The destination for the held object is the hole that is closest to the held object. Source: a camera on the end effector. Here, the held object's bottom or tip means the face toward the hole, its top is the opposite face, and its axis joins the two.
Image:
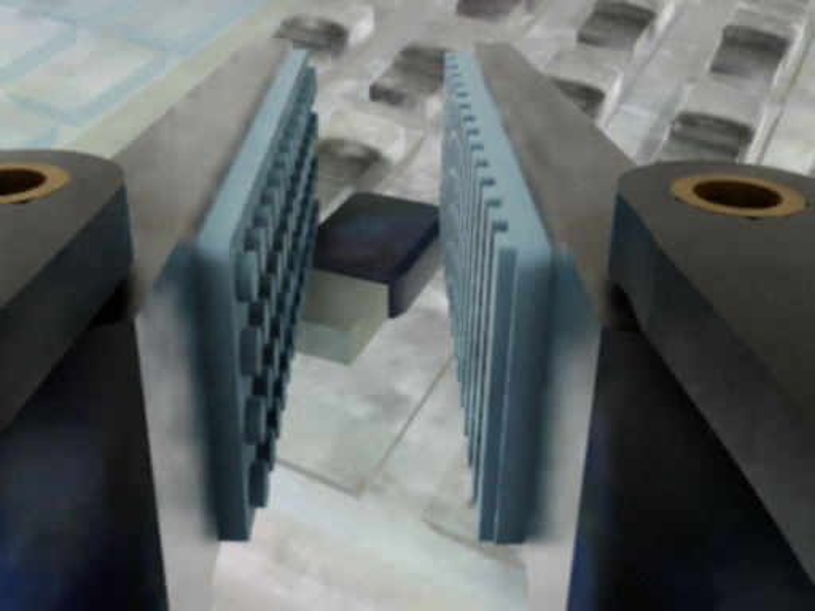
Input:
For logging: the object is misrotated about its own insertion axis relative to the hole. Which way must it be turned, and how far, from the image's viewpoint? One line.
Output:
clockwise 5 degrees

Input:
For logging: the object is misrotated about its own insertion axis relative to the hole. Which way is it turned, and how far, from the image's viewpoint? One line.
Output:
counterclockwise 5 degrees

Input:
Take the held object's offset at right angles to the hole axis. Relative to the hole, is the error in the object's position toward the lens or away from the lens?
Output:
Toward the lens

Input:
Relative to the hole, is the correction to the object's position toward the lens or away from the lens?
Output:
Away from the lens

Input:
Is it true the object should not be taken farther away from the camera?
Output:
No

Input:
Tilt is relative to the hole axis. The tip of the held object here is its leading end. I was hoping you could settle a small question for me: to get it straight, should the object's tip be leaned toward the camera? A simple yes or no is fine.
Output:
No

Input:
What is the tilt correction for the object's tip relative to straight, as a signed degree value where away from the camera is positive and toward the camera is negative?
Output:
+10°

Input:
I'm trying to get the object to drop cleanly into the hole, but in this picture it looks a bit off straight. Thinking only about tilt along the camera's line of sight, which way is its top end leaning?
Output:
Away from the camera

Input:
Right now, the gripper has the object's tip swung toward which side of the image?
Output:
Left

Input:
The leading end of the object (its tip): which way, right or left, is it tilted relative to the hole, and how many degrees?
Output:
Left, 2°
